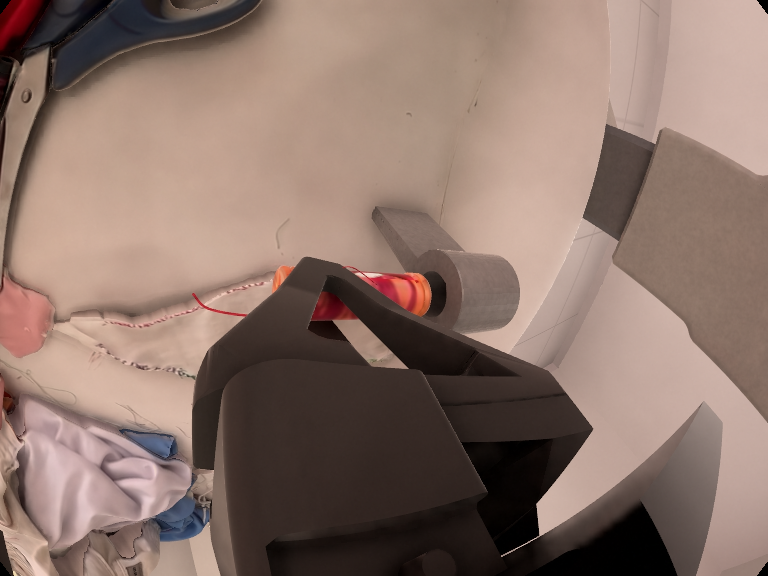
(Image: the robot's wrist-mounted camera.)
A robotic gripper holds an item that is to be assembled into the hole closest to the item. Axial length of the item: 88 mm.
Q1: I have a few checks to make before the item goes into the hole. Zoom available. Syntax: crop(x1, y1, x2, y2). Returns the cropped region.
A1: crop(290, 190, 500, 400)
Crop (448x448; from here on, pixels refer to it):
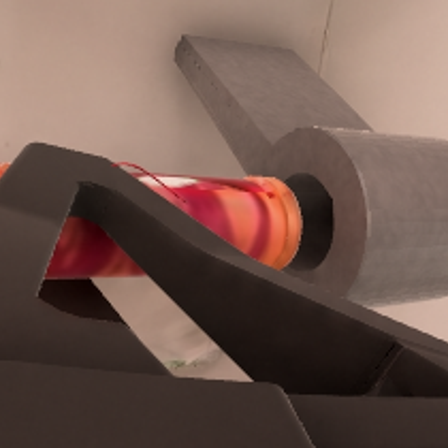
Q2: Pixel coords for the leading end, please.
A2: [272, 225]
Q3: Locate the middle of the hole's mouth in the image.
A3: [302, 221]
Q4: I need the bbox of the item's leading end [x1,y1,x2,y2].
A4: [242, 177, 305, 273]
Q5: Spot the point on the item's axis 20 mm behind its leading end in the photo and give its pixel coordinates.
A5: [188, 224]
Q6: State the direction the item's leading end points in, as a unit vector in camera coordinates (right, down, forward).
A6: [0.82, 0.02, 0.57]
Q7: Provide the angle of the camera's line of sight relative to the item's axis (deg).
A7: 49
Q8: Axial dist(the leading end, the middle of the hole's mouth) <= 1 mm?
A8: No
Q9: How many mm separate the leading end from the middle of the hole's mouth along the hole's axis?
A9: 7 mm
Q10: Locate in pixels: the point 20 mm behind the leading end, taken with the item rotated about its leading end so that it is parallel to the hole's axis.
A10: [183, 227]
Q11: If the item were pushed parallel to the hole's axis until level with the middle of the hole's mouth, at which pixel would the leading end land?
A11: [301, 224]
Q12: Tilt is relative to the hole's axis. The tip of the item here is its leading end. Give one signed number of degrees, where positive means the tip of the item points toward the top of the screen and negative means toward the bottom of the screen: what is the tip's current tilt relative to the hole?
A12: -2
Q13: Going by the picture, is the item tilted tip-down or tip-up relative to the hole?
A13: tip-down
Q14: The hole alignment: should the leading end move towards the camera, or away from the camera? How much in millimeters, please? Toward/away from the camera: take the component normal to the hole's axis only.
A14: 0 mm
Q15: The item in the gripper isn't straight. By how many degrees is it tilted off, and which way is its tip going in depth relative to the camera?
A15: 5°, tip away from the camera
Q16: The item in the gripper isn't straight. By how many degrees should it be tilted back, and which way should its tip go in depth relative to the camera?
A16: 5°, tip toward the camera
